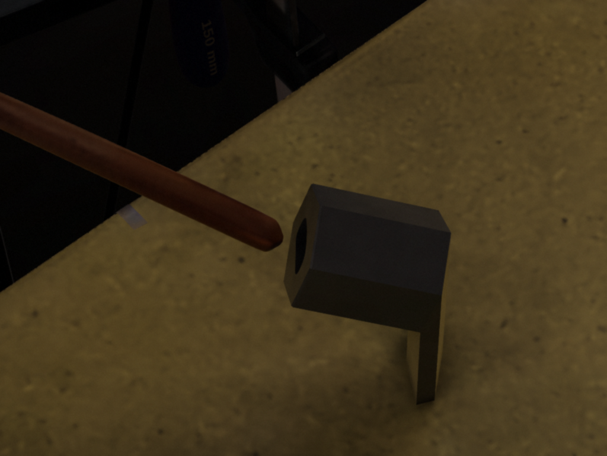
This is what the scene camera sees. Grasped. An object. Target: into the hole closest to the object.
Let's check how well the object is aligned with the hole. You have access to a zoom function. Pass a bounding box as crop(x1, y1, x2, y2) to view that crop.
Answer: crop(180, 120, 380, 320)
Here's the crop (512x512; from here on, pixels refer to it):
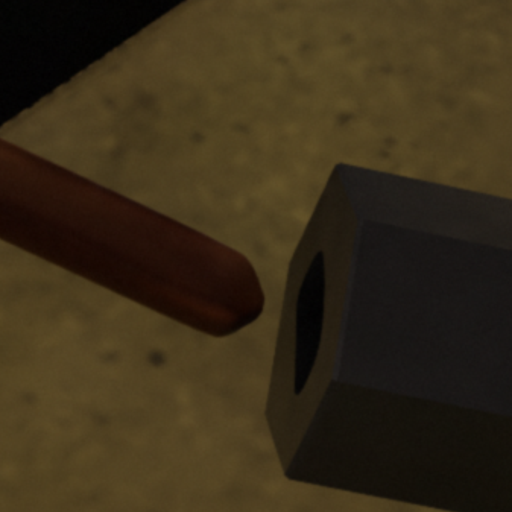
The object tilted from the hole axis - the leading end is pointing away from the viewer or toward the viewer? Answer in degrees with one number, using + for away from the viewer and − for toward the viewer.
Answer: +3
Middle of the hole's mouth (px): (309, 319)
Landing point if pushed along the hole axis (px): (309, 319)
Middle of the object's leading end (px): (260, 309)
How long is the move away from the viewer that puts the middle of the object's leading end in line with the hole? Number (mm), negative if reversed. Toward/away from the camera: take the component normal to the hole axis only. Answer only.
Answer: -0.1
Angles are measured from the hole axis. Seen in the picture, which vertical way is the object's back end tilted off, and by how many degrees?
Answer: Up, 13°
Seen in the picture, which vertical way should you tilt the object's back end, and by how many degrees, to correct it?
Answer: Down, 13°
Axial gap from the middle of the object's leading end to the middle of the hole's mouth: 5.9 mm
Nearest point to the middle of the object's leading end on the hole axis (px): (260, 309)
